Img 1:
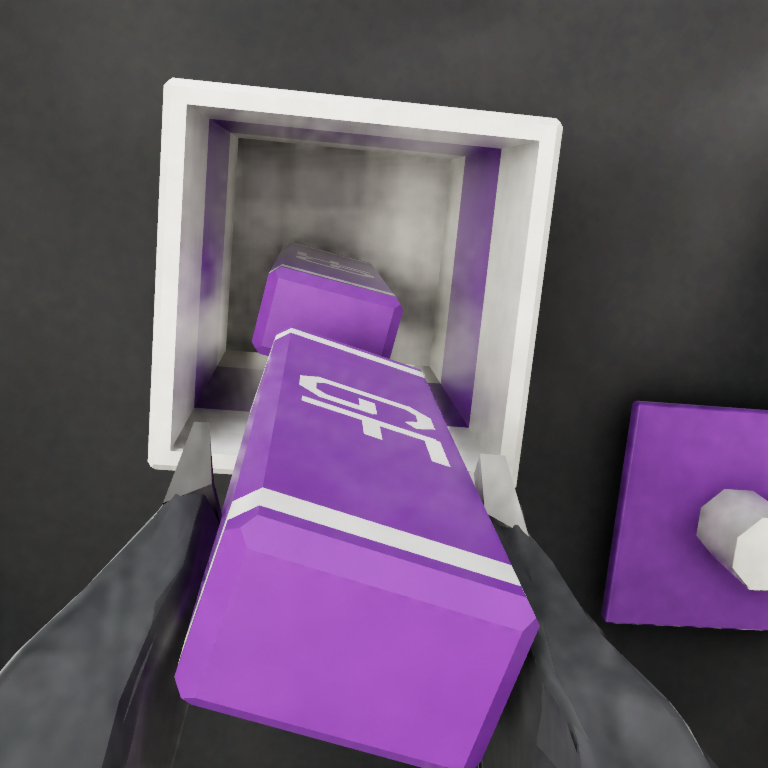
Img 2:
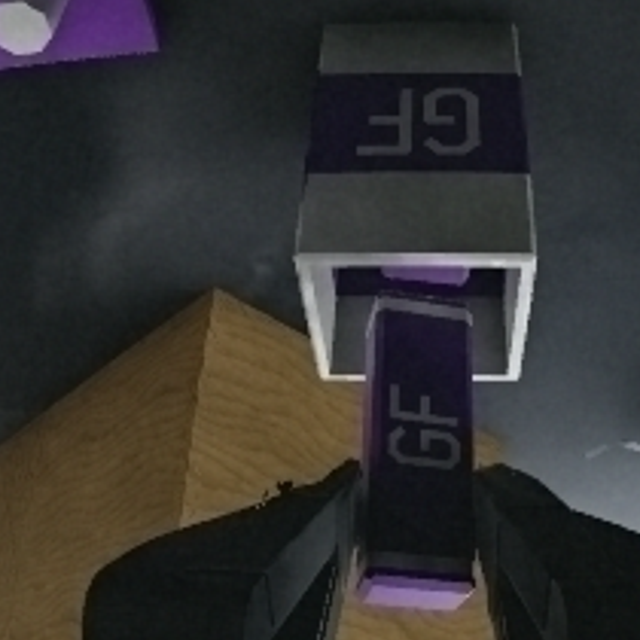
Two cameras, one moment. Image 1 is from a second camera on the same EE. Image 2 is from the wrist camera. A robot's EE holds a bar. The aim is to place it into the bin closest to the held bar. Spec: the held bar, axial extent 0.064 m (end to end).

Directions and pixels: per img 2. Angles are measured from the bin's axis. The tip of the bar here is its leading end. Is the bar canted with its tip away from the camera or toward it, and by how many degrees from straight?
Tip away from the camera, 2°

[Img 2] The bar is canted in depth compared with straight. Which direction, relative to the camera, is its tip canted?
Away from the camera

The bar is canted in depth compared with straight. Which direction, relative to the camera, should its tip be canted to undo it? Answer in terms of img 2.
Toward the camera

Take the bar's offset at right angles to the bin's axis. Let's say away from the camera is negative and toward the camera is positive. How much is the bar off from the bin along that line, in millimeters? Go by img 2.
+11.6 mm

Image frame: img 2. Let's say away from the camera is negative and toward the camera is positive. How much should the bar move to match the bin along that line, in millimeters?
-11.6 mm

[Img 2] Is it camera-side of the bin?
Yes.

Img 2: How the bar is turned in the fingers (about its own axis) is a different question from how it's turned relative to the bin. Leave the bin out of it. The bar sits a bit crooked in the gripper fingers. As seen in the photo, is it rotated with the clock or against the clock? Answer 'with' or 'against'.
with

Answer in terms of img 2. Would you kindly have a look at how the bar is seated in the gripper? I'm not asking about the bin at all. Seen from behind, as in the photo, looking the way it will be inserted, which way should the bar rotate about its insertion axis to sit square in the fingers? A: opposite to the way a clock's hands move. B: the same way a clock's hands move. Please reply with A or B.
A

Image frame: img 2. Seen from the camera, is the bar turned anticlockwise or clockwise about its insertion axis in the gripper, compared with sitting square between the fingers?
Clockwise
